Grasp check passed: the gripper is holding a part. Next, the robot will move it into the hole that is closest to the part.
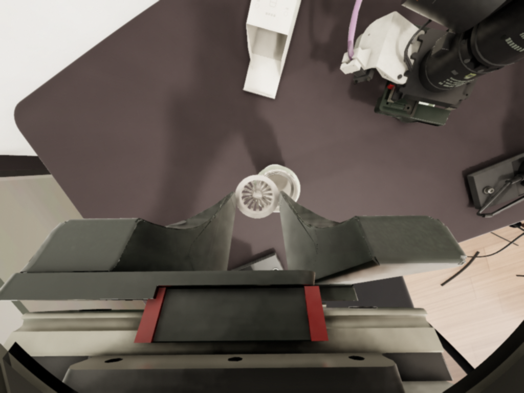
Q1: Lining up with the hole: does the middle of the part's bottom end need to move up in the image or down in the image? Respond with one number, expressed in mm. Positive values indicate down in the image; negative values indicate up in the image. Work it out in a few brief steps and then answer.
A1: Leading end at [257, 194], hole at [276, 191]
Gap along the axis ≈ 19.8 mm
Pushed straight in, it lands at [259, 190]
Its miss has a component of 1.0 px up in the image
Scale that way ≈ 0.84 px/mm
Offset = 1.0 / 0.84 = 1.2 mm
=> 1.2
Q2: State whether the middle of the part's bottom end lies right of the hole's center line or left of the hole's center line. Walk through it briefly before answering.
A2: Leading end at [257, 194], hole at [276, 191]
Gap along the axis ≈ 19.8 mm
Pushed straight in, it lands at [259, 190]
Its miss has a component of 17.5 px left
Scale that way ≈ 0.85 px/mm
Offset = 17.5 / 0.85 = 20.6 mm
=> Left
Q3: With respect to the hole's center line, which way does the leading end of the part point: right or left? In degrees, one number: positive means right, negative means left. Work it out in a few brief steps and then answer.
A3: Leading end at [257, 194]
10 mm back along its center line: [257, 195]
If it were straight, that would be at [256, 195]
The difference has a component of 0.6 px right
At about 1.0 px/mm, that's 0.6 / 1.0 = 0.6 mm
Its back end leans asin(0.6 / 10) = 3° that way, so its leading end points left
=> -3
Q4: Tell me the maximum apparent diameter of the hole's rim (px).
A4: 41 px
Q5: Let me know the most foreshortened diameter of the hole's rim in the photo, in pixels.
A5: 40 px
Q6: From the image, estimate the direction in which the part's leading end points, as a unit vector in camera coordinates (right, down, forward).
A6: [0.01, -0.20, 0.98]
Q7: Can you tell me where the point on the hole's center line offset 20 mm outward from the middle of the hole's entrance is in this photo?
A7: [277, 195]
